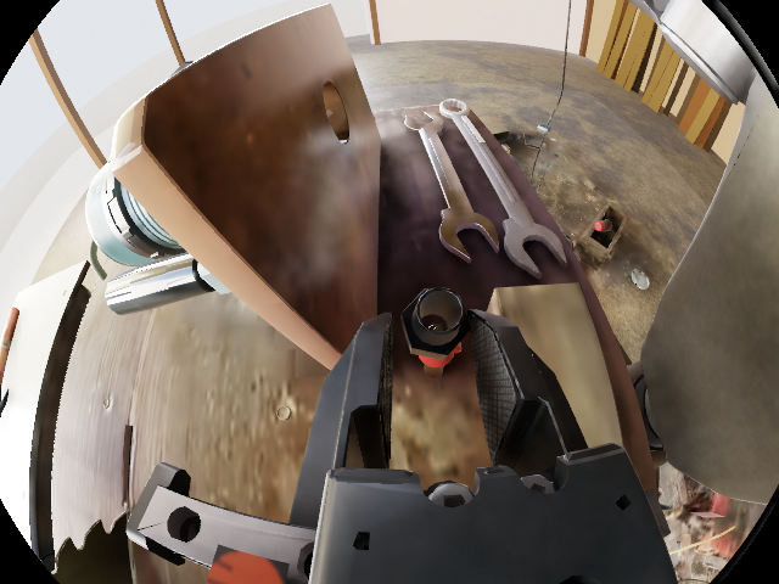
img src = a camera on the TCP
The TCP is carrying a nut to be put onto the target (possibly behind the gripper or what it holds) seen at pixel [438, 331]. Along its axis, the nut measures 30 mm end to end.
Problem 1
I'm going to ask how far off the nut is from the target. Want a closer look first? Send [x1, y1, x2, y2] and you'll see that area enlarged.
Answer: [370, 260, 500, 390]
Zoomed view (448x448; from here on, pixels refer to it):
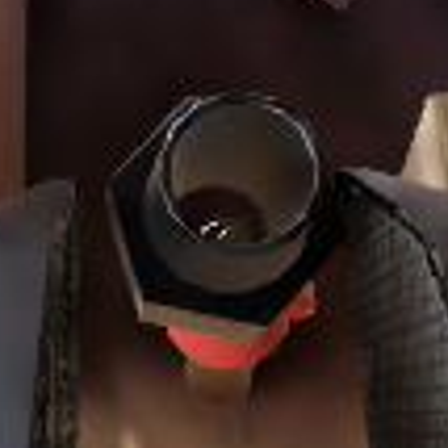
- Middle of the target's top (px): (234, 243)
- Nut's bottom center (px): (215, 240)
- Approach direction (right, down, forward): [0.09, 0.54, 0.84]
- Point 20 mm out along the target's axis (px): (242, 164)
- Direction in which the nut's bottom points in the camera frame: [0.05, 0.32, 0.95]
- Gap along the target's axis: 10.3 mm
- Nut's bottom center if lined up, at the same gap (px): (238, 205)
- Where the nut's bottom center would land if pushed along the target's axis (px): (212, 276)

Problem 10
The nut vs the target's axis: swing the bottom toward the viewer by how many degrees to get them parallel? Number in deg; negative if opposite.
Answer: 13.6

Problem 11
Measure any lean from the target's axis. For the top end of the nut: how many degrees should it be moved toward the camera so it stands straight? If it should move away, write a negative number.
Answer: -13.6°

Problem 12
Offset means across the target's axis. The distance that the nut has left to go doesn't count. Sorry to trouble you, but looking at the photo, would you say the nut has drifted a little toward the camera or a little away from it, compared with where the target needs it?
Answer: toward

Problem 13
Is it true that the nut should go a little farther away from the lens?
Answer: Yes

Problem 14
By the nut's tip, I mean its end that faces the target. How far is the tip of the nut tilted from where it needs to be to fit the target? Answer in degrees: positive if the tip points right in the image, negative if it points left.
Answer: -4.2°

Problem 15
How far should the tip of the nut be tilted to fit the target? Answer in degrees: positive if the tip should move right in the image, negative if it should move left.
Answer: +4.2°
